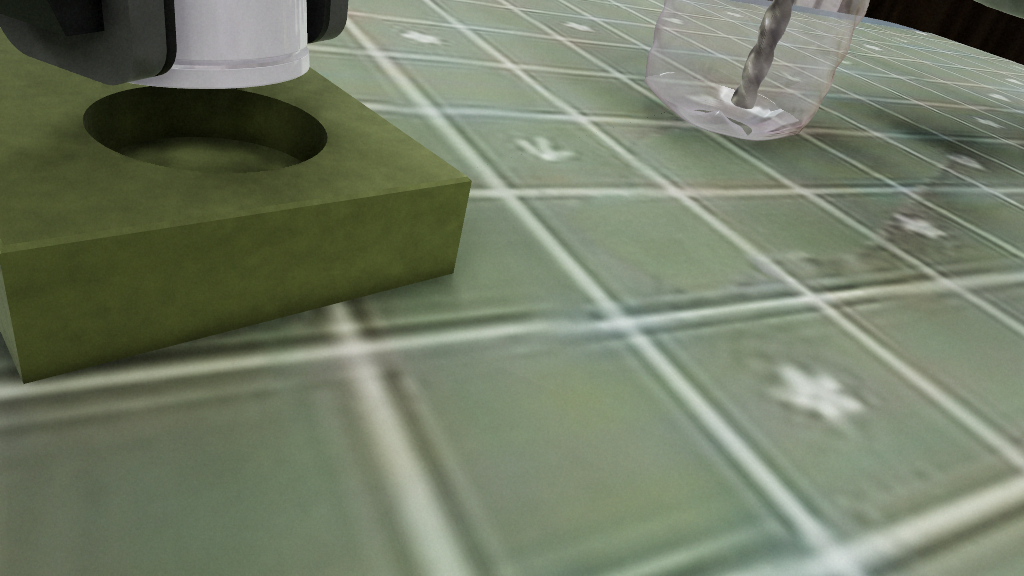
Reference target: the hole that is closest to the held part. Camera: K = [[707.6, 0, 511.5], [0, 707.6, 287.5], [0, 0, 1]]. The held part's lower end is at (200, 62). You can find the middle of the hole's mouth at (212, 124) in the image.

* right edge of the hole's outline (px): (326, 132)
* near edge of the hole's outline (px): (213, 172)
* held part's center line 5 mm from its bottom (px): (196, 27)
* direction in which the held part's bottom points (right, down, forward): [-0.10, 0.87, 0.48]
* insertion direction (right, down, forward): [-0.21, 0.83, 0.52]
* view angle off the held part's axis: 78 degrees
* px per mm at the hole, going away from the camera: 2.4
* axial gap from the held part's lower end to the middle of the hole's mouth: 10 mm
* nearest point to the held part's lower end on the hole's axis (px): (212, 62)
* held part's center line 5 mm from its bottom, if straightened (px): (200, 28)
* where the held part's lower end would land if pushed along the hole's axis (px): (201, 124)
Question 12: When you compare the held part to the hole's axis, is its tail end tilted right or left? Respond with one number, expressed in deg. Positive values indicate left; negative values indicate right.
5
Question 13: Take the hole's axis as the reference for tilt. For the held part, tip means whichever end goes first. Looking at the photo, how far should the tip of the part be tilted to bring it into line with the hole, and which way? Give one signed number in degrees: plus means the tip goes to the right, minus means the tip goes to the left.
-5°
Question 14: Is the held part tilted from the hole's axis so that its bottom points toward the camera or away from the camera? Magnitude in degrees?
toward, 5 degrees
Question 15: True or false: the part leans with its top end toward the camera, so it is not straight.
False
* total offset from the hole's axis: 2 mm
